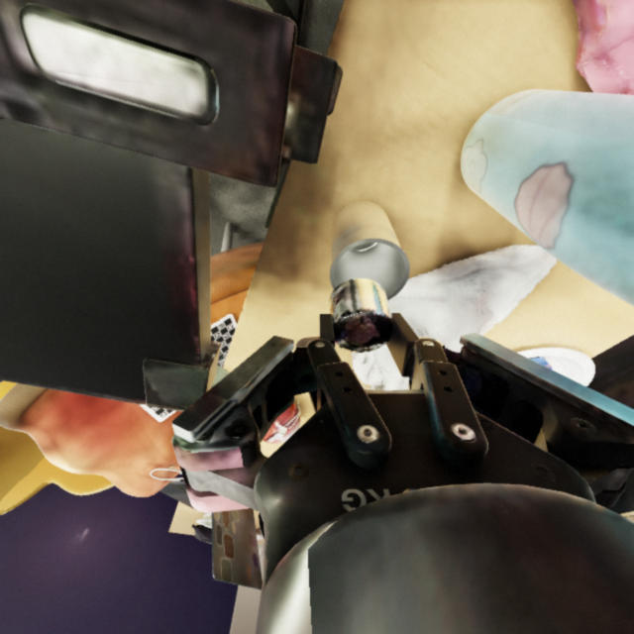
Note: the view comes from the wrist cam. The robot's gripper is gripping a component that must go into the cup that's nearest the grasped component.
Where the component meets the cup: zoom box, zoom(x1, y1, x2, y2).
zoom(250, 180, 440, 370)
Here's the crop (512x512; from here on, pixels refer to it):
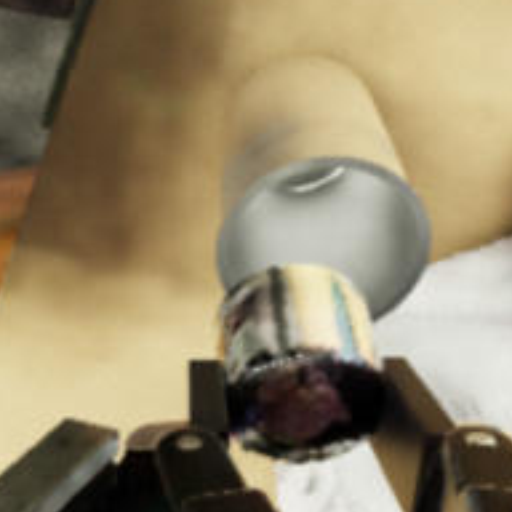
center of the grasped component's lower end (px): (290, 323)
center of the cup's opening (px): (321, 254)
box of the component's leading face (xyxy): [214, 261, 367, 377]
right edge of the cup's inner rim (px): (419, 238)
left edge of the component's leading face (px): (215, 336)
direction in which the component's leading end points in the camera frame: [0.01, -0.70, 0.71]
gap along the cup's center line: 27.7 mm
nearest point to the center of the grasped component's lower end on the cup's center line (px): (332, 316)
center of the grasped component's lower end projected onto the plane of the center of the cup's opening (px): (283, 261)
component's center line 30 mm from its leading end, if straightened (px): (299, 409)

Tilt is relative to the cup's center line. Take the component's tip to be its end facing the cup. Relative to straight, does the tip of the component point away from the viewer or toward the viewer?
toward

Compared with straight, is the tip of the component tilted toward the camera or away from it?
The tip is tilted 3.5° toward the camera.

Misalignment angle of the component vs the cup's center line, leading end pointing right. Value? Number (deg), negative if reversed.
-1.2
